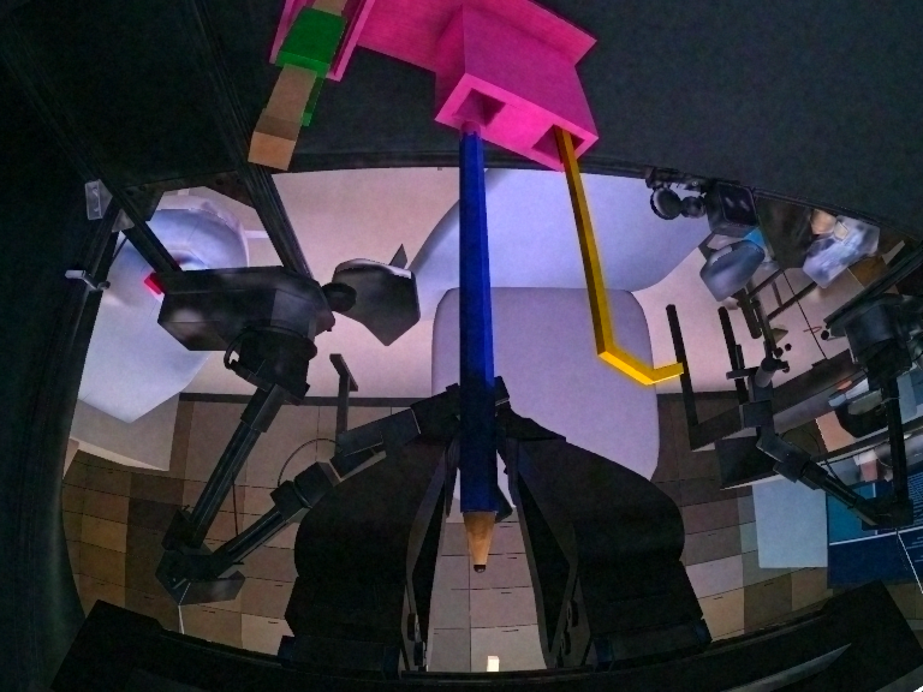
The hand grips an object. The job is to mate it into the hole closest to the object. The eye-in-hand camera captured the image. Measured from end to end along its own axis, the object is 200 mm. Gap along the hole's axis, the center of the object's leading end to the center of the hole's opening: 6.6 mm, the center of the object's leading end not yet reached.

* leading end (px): (470, 128)
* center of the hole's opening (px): (478, 109)
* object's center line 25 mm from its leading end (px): (471, 157)
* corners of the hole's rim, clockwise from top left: (470, 88), (505, 103), (485, 128), (452, 115)
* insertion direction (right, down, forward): [-0.02, -0.92, 0.40]
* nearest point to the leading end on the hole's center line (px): (479, 117)
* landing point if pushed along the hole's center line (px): (470, 120)
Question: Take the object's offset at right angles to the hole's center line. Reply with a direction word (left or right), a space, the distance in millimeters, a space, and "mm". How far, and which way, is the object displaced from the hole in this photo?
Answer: left 4.8 mm
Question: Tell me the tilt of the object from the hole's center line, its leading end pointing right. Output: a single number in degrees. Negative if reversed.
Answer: 0
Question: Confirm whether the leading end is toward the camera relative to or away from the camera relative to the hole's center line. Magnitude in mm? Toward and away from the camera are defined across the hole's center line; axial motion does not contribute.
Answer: away, 7.3 mm
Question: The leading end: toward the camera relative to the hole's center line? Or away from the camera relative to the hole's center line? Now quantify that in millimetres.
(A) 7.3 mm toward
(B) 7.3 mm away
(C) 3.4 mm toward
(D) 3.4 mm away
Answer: B
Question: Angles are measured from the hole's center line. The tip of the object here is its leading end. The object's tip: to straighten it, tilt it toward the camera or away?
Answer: Toward, by 6°.
